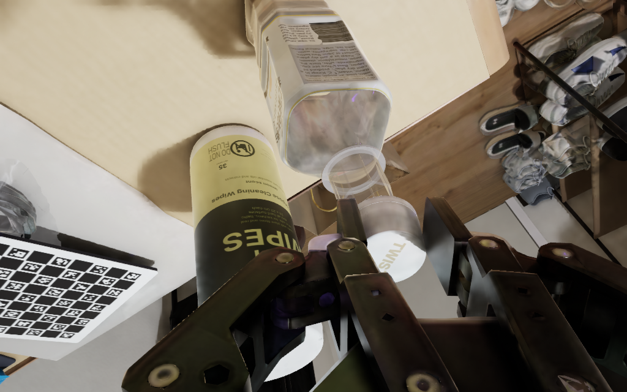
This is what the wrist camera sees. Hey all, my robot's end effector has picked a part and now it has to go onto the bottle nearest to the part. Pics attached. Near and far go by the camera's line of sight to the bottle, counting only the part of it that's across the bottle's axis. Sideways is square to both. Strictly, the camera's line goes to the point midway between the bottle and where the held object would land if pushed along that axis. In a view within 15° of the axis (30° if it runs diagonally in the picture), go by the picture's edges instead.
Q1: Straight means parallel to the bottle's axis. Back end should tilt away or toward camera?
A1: away

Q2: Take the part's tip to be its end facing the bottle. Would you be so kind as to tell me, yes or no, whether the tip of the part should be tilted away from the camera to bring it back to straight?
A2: No

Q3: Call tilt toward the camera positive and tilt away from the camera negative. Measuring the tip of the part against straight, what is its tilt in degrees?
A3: -15°

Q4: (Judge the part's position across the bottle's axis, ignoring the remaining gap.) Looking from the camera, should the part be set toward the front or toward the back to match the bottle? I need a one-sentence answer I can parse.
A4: It should be set toward the front.

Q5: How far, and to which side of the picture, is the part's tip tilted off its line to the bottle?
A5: 6° to the right

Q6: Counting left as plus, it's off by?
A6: -1.5 mm
